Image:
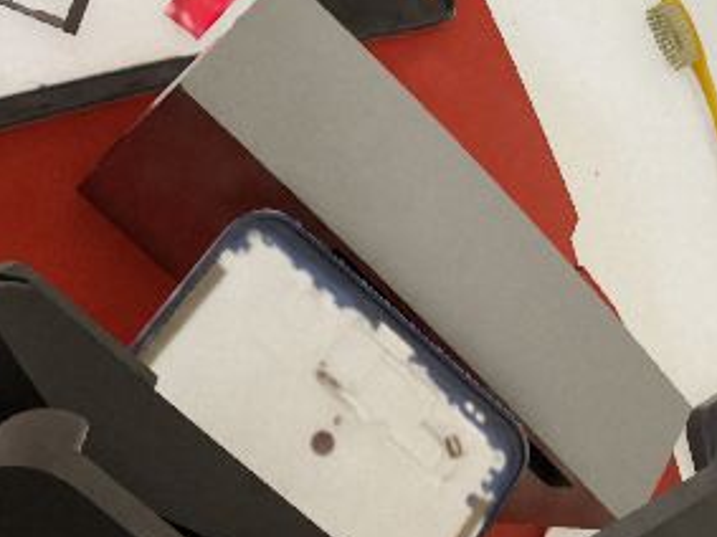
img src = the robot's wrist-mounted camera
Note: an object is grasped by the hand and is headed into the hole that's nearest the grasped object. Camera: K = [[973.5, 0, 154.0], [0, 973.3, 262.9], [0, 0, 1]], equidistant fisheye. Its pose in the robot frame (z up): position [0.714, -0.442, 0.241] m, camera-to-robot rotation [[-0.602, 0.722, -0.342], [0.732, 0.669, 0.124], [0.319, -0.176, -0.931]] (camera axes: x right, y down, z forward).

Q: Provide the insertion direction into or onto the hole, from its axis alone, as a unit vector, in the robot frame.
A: [-1.00, 0.00, 0.00]

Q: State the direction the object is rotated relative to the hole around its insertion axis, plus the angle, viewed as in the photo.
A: counterclockwise, 4°

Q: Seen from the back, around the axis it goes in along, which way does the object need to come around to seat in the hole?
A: Clockwise

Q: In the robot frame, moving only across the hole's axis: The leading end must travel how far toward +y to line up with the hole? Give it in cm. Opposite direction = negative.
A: 2.07

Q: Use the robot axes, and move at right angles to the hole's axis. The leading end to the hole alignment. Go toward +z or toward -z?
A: -z

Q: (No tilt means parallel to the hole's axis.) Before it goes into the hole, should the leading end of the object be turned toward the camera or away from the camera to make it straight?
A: away

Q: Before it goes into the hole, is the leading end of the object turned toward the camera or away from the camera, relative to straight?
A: toward

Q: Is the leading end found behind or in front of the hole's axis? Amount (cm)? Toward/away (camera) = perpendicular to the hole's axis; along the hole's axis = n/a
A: in front, 1.80 cm

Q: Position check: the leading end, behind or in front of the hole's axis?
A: in front

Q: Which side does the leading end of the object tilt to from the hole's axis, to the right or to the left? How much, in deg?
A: right, 1 deg

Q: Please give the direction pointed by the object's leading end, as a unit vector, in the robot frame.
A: [-1.00, -0.01, 0.07]

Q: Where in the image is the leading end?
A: (403,324)

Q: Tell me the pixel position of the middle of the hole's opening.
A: (453,378)

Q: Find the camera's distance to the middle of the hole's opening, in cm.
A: 20.8 cm

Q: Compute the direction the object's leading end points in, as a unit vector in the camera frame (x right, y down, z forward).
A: [0.61, -0.74, 0.27]

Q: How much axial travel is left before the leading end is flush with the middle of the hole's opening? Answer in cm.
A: 0.47 cm

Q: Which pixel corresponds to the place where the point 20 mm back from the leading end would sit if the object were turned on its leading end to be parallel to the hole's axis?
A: (348,405)

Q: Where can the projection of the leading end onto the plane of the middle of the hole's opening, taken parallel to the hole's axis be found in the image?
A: (415,306)

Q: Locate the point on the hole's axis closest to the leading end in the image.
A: (442,395)
